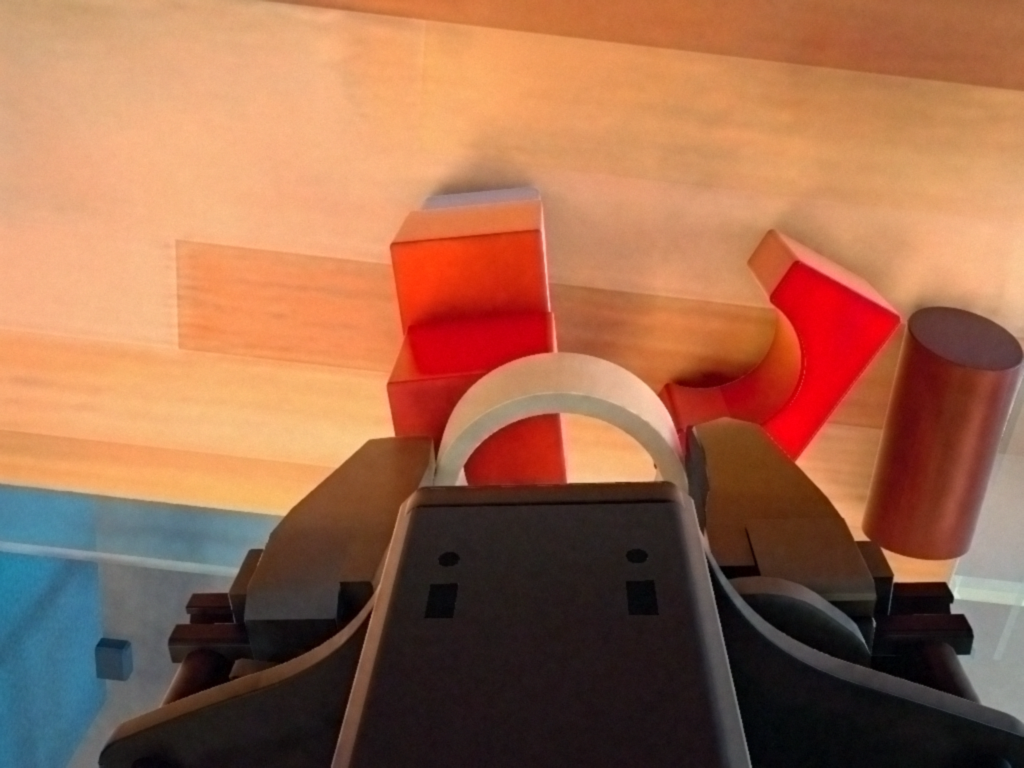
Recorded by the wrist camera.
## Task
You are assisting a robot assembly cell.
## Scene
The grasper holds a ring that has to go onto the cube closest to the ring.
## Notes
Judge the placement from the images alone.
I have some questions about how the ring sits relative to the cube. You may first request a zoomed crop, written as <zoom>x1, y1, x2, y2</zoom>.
<zoom>240, 30, 810, 600</zoom>
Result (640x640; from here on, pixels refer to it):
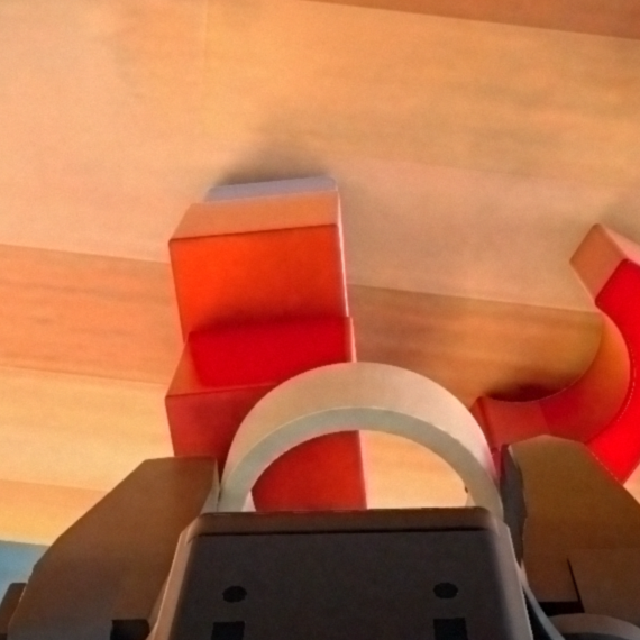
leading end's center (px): [358, 483]
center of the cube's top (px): [269, 474]
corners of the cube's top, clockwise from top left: [161, 396], [353, 379], [371, 547], [190, 562]
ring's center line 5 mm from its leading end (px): [359, 500]
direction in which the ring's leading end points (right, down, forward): [0.04, -0.43, 0.90]
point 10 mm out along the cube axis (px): [264, 505]
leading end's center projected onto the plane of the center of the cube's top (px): [358, 472]
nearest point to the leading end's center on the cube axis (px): [267, 485]
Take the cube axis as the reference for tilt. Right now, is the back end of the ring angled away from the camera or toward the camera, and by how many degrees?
Away from the camera, 2.1 degrees
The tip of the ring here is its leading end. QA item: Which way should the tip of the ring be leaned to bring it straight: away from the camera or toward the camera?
The tip should be leaned 2.1° away from the camera.
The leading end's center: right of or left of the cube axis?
right
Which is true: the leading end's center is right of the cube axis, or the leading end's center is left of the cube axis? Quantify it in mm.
13.9 mm right
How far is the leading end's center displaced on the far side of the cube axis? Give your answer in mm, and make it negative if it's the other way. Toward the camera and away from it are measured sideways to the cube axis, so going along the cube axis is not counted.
-1.3
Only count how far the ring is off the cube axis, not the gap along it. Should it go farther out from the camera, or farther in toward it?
Farther out from the camera, 1.3 mm.
